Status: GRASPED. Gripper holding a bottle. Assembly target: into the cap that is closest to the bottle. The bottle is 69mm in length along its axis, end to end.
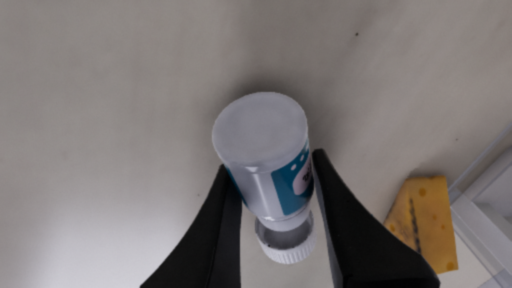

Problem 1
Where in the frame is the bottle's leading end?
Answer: [282, 204]
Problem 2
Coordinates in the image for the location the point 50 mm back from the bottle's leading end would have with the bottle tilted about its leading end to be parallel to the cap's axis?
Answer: [263, 140]
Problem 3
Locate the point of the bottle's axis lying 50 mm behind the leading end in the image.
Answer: [265, 151]
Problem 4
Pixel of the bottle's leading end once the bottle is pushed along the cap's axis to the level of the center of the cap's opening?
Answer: [287, 220]
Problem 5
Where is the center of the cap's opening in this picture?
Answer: [283, 221]
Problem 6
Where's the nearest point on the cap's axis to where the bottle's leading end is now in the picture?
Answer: [278, 205]
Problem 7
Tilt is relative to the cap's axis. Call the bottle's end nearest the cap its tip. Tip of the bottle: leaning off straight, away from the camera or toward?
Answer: Away
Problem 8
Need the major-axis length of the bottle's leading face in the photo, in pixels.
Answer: 56 px
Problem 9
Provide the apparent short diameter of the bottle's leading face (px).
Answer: 50 px
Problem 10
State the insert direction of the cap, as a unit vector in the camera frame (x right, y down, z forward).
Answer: [0.23, 0.70, 0.67]
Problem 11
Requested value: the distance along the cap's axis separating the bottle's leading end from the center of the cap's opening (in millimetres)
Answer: 17.0 mm
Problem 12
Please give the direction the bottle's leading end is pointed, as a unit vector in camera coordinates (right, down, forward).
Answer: [0.21, 0.61, 0.76]
